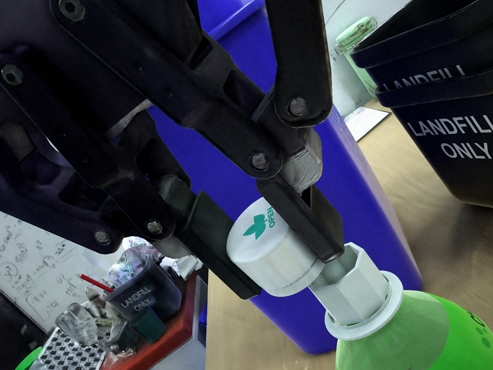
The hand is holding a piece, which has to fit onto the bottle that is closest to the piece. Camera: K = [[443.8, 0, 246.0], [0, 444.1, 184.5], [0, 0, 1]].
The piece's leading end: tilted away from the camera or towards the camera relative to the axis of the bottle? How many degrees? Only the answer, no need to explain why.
Away, 12.9°

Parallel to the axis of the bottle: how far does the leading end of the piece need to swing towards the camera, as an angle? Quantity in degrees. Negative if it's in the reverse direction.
+12.9
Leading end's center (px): (294, 260)
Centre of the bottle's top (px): (333, 265)
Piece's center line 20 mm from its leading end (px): (260, 226)
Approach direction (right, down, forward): [0.60, 0.76, 0.24]
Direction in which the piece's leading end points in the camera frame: [0.63, 0.64, 0.45]
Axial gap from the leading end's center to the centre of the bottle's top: 10.5 mm
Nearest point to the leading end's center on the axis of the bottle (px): (316, 244)
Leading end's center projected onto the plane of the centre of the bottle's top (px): (311, 281)
